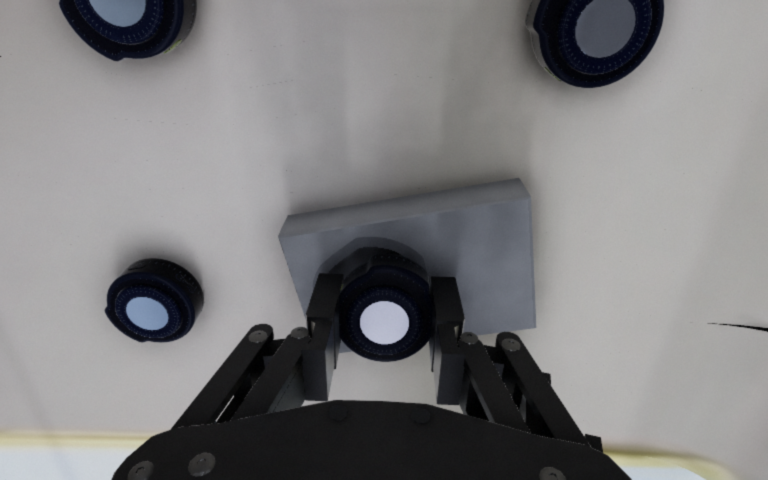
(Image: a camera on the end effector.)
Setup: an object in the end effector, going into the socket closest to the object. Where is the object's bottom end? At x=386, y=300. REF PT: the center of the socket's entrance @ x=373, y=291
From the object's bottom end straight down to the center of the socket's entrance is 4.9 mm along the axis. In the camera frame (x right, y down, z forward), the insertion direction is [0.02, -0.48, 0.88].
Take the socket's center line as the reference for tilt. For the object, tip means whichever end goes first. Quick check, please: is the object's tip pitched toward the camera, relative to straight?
No
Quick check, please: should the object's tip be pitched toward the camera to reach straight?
Yes
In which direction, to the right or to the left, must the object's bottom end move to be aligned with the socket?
left
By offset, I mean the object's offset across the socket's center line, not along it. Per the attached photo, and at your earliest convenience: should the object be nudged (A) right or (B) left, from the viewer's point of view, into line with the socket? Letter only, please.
B
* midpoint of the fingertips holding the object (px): x=385, y=303
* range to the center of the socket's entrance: 14.8 cm
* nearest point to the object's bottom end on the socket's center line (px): x=372, y=301
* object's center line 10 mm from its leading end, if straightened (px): x=385, y=321
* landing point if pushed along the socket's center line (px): x=386, y=291
